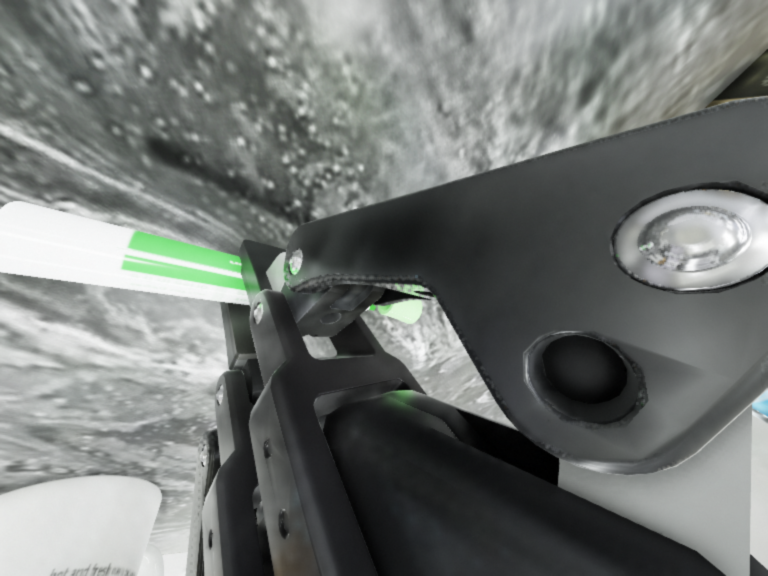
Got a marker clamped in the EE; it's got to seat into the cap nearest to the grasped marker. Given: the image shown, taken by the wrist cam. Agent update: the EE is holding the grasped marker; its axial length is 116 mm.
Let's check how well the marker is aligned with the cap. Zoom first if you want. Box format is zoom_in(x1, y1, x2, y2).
zoom_in(350, 260, 450, 360)
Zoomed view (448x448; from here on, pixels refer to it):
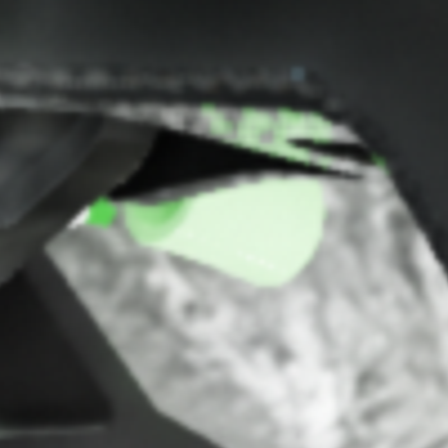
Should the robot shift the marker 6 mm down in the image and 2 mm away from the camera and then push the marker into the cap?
No. That move goes the wrong way. Swing the marker's tail end 5 deg up in the image and 10 deg away from the camera, pivoting on its leading end. Move the marker 6 mm up in the image and 2 mm away from the camera. Then slide it straight in.
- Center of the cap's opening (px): [161, 182]
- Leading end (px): [107, 211]
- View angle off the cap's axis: 55 deg
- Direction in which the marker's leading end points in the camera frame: [0.70, 0.20, 0.69]
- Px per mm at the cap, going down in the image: 7.4
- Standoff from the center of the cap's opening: 8 mm
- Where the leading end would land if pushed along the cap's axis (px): [156, 227]
